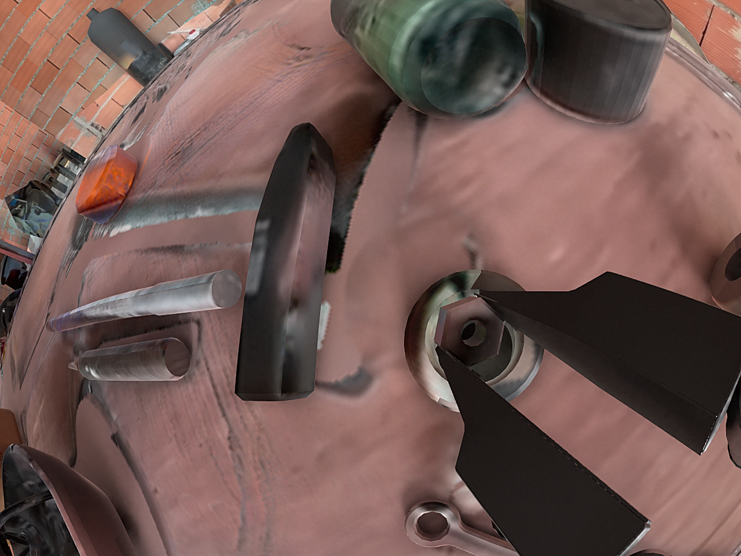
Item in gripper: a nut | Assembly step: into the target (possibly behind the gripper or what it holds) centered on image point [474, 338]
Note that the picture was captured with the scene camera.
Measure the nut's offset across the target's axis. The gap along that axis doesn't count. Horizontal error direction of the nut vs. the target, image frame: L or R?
L
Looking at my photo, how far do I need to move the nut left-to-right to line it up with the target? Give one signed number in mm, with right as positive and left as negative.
+2.8 mm
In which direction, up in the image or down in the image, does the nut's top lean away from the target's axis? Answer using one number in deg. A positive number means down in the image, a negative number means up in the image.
+16
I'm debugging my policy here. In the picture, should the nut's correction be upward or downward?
Downward
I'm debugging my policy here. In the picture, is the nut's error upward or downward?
Upward
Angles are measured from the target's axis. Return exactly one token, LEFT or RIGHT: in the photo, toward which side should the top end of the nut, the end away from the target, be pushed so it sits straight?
LEFT
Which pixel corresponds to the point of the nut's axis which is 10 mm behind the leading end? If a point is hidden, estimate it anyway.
(474, 333)
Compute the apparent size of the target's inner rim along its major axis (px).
98 px
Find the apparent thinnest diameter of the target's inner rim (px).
95 px
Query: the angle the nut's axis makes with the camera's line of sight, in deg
17°
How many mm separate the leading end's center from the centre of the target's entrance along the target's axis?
Can't tell exactly from nearly end-on: roughly 0 to 10 mm. A side view would help.
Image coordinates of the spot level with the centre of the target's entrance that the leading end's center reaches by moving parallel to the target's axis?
(463, 329)
